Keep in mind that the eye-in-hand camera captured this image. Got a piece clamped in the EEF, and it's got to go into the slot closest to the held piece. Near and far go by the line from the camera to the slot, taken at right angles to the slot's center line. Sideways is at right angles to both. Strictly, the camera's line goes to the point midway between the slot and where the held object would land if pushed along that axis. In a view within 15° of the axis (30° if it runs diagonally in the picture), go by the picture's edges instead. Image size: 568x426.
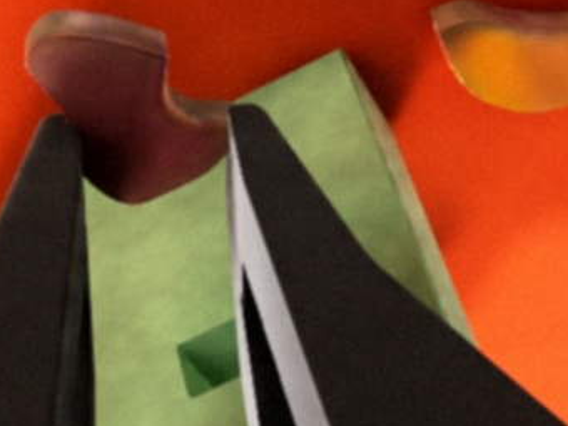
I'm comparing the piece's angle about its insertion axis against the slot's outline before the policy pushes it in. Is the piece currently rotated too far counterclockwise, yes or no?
No.

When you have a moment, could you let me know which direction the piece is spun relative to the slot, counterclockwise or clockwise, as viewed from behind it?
Clockwise

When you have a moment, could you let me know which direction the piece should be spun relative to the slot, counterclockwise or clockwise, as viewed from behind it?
Counterclockwise

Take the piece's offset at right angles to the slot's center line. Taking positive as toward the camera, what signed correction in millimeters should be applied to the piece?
-2.7 mm

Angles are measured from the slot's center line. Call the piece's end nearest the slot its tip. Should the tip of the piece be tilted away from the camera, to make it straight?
Yes

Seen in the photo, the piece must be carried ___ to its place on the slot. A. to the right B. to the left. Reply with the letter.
B

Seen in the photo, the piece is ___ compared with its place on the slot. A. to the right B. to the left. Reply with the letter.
A

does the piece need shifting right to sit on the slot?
no

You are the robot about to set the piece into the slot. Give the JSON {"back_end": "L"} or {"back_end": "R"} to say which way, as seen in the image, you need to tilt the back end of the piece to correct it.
{"back_end": "R"}
